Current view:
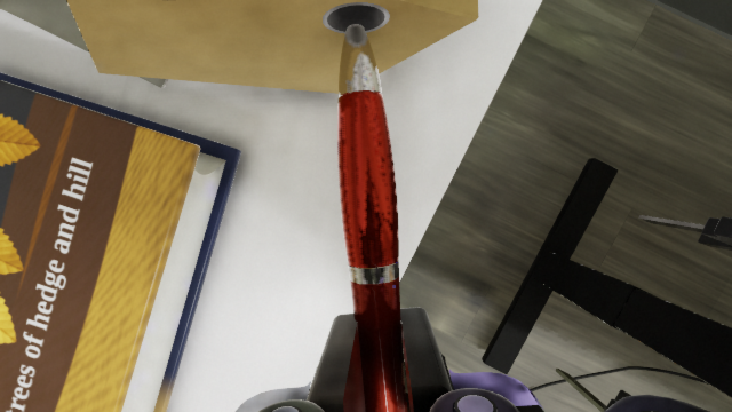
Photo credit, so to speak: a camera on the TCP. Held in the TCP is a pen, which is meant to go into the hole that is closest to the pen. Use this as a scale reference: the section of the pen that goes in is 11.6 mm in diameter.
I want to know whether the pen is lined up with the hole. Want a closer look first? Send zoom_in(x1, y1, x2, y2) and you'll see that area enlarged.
zoom_in(240, 0, 550, 310)
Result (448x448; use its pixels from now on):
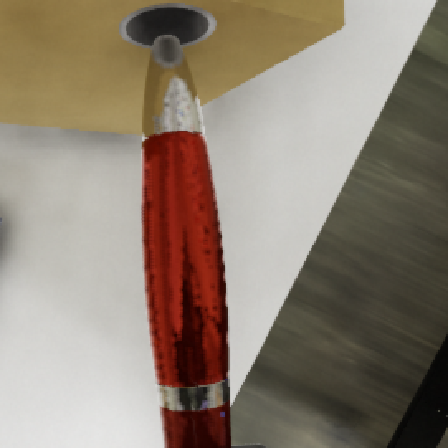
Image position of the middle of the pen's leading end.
(166, 39)
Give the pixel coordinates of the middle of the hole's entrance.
(167, 28)
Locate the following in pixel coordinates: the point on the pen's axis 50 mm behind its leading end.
(190, 359)
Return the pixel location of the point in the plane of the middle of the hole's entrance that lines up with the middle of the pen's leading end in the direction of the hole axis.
(165, 35)
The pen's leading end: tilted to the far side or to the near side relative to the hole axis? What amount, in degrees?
Near side, 1°
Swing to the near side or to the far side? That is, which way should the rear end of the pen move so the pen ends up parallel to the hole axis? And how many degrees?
Near side, 1°
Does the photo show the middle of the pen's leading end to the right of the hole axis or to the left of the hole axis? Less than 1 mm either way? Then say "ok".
ok
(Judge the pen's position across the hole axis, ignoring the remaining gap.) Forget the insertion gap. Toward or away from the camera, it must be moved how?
Toward the camera
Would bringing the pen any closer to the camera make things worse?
No
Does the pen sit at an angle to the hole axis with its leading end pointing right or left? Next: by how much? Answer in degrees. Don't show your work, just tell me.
Left, 1°
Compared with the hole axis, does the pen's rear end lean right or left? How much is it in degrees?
Right, 1°
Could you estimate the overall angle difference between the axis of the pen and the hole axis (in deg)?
2°
